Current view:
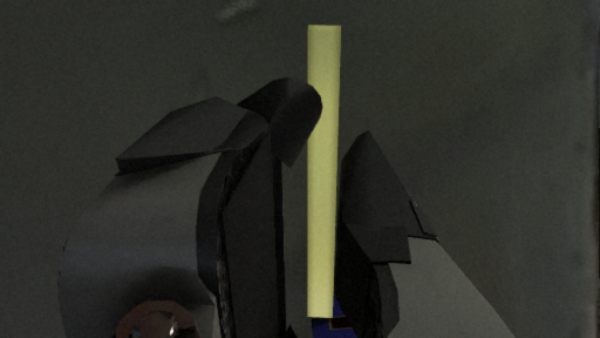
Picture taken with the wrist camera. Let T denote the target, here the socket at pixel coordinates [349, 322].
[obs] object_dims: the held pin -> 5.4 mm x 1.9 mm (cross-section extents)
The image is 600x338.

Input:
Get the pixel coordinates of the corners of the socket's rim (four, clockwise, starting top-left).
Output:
(330, 317), (365, 315), (367, 326), (332, 328)
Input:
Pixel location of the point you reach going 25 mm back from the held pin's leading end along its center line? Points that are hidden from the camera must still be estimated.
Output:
(321, 224)
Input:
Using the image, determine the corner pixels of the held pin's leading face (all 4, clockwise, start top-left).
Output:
(308, 310), (332, 311), (332, 317), (307, 316)
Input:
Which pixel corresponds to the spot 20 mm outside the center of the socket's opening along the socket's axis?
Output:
(346, 239)
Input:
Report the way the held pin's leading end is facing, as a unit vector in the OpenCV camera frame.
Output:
[0.01, 0.82, 0.57]
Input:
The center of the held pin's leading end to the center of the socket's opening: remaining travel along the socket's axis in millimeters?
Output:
1 mm
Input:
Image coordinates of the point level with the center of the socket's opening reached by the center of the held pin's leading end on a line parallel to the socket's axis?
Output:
(320, 318)
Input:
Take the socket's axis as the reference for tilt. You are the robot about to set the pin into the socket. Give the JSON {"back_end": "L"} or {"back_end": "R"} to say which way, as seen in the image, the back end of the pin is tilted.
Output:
{"back_end": "R"}
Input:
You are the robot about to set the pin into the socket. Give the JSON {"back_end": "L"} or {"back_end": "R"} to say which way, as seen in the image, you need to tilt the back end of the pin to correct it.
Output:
{"back_end": "L"}
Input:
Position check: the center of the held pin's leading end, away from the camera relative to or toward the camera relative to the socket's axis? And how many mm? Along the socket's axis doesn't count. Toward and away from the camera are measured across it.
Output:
2 mm away
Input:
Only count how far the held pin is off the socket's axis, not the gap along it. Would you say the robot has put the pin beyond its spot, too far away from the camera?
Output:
Yes
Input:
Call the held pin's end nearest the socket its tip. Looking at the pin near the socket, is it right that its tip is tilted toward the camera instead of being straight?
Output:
No
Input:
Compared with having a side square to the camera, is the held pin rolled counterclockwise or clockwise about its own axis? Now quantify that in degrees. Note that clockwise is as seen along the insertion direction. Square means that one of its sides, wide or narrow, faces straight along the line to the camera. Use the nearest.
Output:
1° clockwise
